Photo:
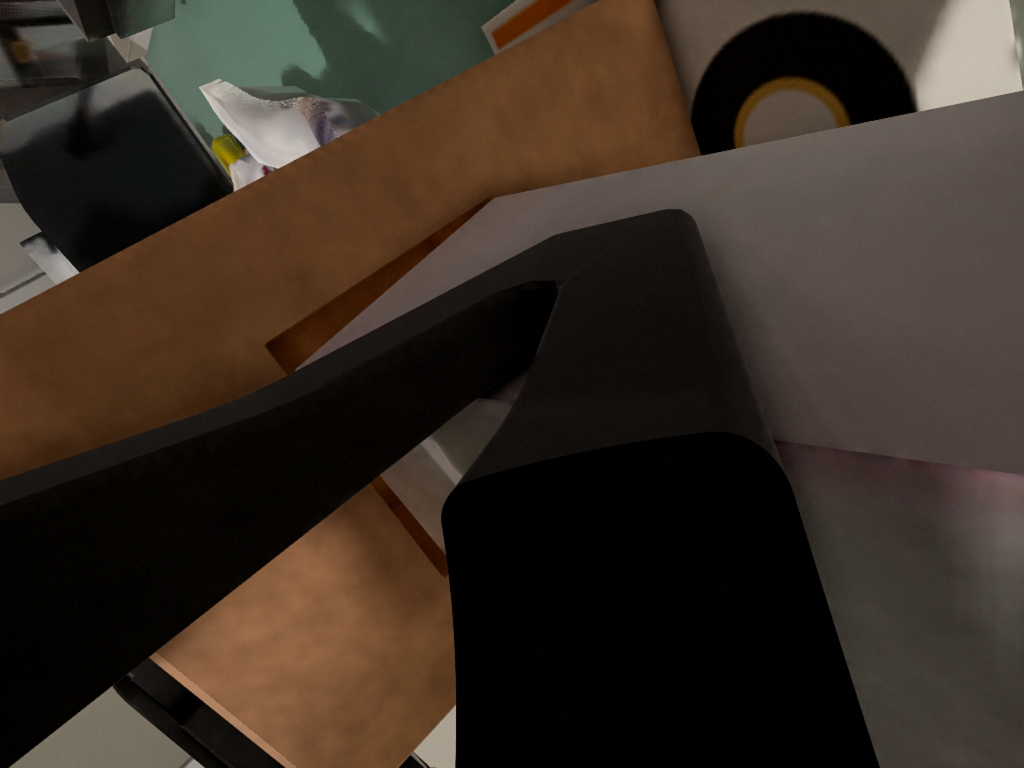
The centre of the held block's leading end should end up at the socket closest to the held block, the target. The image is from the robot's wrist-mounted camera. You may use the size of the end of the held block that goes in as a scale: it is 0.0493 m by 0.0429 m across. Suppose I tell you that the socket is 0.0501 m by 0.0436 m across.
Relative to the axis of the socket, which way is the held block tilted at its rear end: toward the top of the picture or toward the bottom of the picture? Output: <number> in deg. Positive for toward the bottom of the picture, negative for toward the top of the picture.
-8

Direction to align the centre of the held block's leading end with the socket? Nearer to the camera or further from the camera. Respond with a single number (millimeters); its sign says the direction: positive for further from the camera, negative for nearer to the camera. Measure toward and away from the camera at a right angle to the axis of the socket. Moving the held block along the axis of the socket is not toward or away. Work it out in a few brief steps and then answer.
Leading end at (489, 401), socket at (467, 391)
Gap along the axis ≈ 7.0 mm
Pushed straight in, it lands at (468, 394)
Its miss has a component of 0.9 px further from the camera
Scale that way ≈ 5.06 px/mm
Offset = 0.9 / 5.06 = 0.2 mm
=> -0.2

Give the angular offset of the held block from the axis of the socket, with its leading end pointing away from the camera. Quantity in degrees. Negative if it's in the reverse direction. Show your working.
If it were straight, the held block would be seen about 33° from end-on
It's seen about 43° from end-on
Its rear end leans 43 - 33 = 10° further from the camera, so its leading end points nearer to the camera
=> -10

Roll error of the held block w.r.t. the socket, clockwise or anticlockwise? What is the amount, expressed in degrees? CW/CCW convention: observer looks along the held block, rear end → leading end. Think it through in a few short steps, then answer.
Across its leading end, its midline runs from (402, 503) to (556, 320)
Matched to the socket, that would run from (398, 498) to (559, 326)
So it's rolled about 3° anticlockwise
=> 3 degrees anticlockwise

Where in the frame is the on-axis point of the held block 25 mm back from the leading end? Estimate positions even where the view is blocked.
(621, 414)

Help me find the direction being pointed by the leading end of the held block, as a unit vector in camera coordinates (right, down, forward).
[-0.71, -0.05, 0.70]

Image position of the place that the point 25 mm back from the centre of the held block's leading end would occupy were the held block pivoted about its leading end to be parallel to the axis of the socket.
(594, 434)
